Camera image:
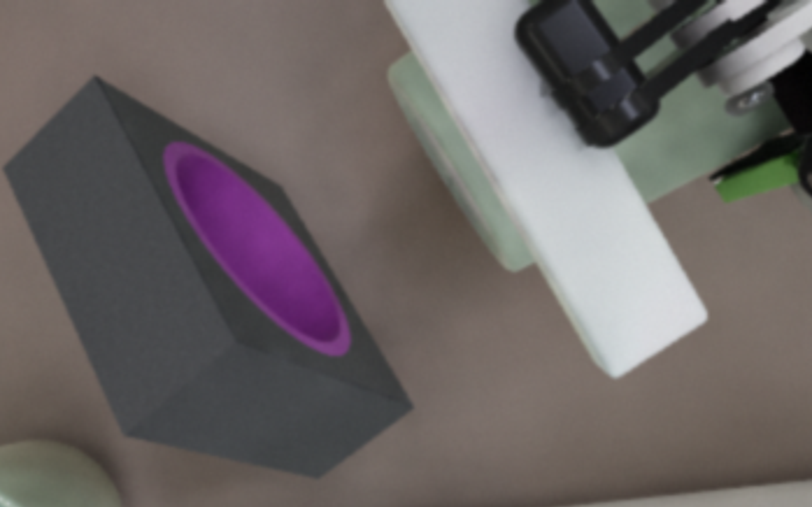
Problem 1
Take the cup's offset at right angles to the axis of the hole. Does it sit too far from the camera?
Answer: No.
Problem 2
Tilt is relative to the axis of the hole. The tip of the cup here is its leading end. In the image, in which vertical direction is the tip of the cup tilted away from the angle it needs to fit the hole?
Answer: Up
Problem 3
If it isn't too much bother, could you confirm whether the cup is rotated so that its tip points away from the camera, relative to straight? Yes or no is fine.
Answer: No
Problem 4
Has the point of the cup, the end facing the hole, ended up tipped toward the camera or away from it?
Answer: Toward the camera
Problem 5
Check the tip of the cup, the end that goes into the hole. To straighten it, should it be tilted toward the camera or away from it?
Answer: Away from it
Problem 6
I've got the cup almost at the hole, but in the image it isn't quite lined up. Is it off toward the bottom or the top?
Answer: bottom
